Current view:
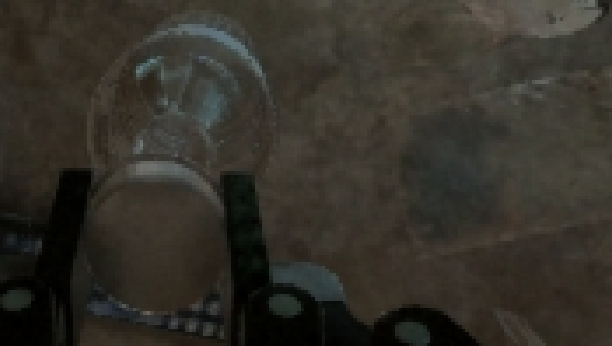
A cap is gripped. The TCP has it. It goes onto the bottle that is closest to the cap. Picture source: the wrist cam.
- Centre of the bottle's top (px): x=172, y=162
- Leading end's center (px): x=157, y=222
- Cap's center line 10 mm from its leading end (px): x=153, y=238
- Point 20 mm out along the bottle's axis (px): x=167, y=182
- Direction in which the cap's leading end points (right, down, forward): [0.10, -0.20, 0.97]
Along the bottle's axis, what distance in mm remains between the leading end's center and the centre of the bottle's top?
Hard to tell at this size: probably 50 to 73 mm. A closer look would help.
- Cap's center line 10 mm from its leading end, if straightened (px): x=152, y=239
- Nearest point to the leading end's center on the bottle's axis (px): x=152, y=241
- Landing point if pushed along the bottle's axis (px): x=176, y=148
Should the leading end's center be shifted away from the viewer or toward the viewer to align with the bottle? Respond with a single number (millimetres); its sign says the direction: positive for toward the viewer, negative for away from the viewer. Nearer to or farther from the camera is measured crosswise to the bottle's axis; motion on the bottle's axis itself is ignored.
-4.4
